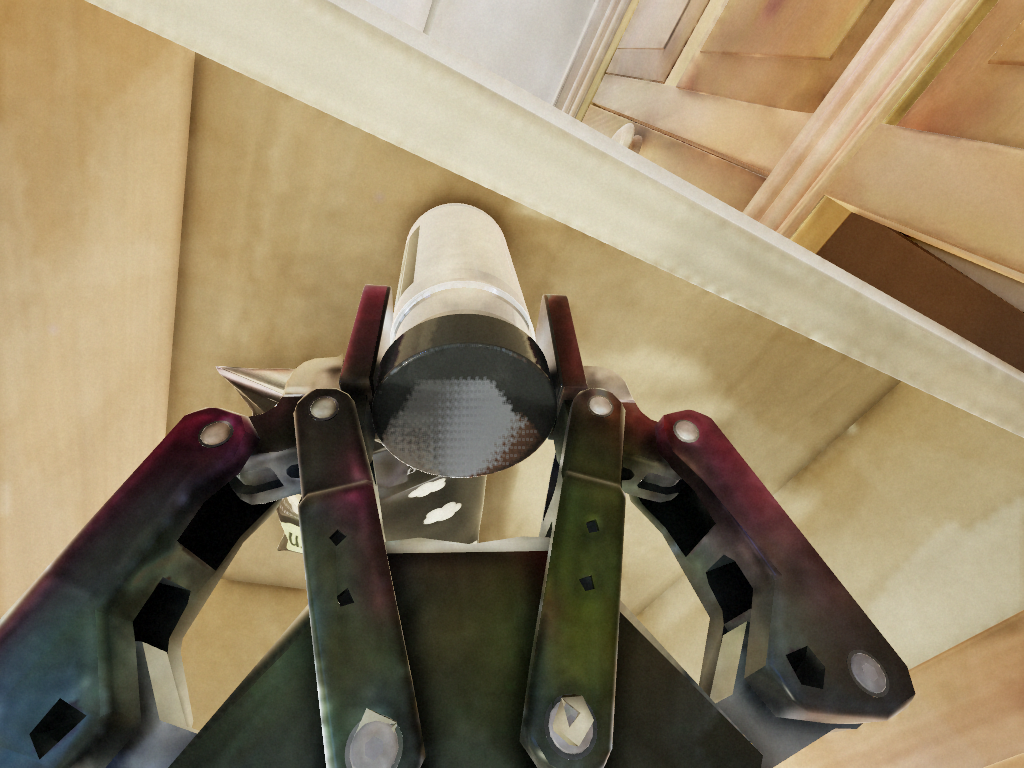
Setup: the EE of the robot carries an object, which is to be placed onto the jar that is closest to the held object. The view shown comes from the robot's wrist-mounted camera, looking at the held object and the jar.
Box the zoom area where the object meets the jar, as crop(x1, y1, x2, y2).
crop(320, 260, 630, 570)
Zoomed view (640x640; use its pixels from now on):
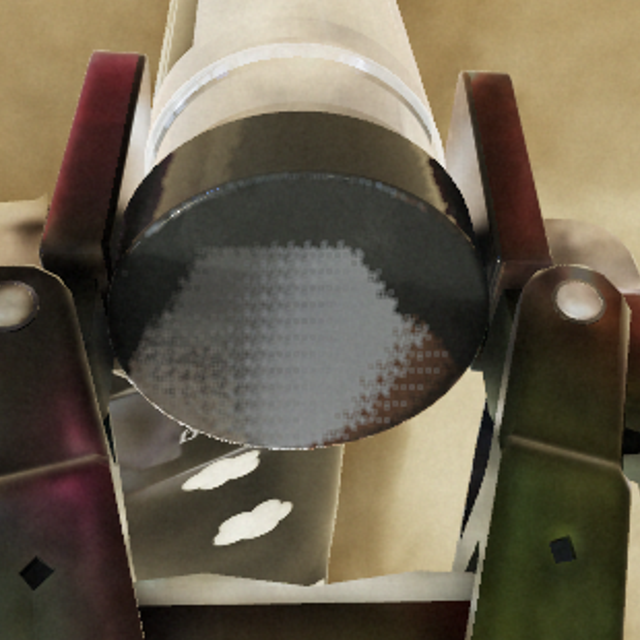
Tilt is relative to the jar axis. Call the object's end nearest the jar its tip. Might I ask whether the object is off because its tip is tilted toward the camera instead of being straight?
Yes
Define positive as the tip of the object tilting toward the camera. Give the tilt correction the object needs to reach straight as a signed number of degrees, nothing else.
-4
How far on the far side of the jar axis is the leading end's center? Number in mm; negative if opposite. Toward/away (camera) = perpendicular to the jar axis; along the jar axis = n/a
+0.1
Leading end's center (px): (299, 261)
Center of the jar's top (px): (300, 237)
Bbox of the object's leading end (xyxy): [117, 110, 473, 381]
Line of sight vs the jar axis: 35°
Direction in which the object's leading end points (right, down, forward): [-0.11, -0.64, 0.76]
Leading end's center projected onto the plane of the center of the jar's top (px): (298, 238)
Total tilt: 4°
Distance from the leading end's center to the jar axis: 0.3 mm
